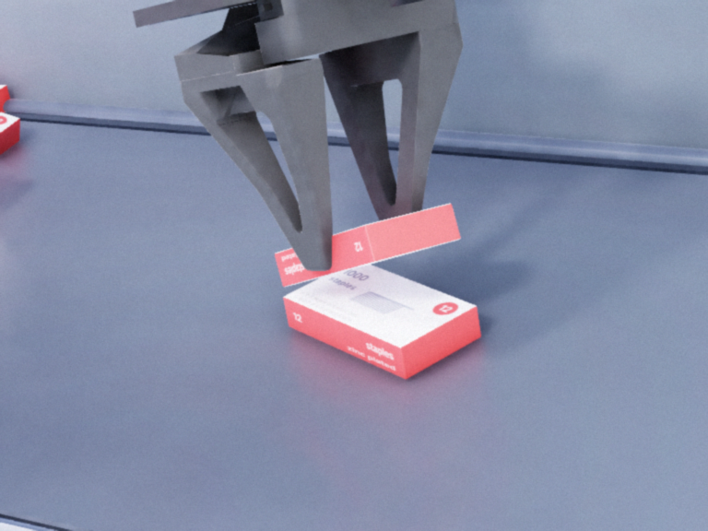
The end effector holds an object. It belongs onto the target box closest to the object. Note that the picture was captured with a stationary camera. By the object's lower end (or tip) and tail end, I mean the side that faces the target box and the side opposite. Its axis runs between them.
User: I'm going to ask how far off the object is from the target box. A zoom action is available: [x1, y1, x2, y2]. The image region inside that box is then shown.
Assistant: [180, 90, 560, 470]
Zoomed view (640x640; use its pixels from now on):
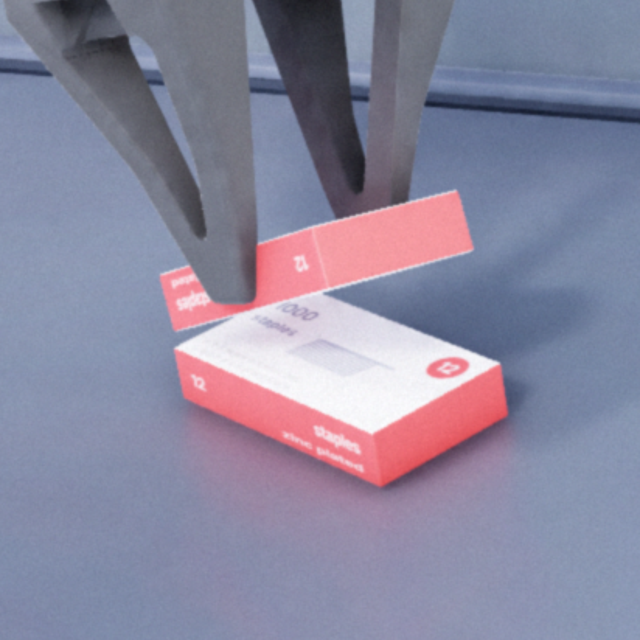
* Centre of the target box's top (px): (333,354)
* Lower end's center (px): (319,292)
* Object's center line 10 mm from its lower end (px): (307,246)
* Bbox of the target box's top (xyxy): [170, 280, 503, 435]
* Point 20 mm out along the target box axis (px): (318,271)
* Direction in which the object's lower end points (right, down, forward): [0.26, 0.97, -0.01]
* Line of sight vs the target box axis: 63 degrees
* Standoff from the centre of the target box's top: 17.2 mm
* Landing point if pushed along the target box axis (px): (331,364)

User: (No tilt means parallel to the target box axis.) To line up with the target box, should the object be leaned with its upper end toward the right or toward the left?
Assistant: Its upper end should be leaned toward the right.

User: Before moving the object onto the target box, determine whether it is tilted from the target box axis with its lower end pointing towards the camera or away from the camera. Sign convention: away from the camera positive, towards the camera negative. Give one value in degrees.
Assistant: -26

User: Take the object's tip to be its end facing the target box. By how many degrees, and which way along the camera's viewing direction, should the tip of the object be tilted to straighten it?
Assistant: 26° away from the camera

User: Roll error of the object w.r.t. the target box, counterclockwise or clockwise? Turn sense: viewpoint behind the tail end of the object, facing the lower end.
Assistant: Clockwise

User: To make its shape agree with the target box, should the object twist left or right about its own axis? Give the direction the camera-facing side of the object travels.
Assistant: Right

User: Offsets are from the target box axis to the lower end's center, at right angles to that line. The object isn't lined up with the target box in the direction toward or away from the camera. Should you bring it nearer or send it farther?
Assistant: Farther

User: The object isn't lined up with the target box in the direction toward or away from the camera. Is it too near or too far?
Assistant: Too near
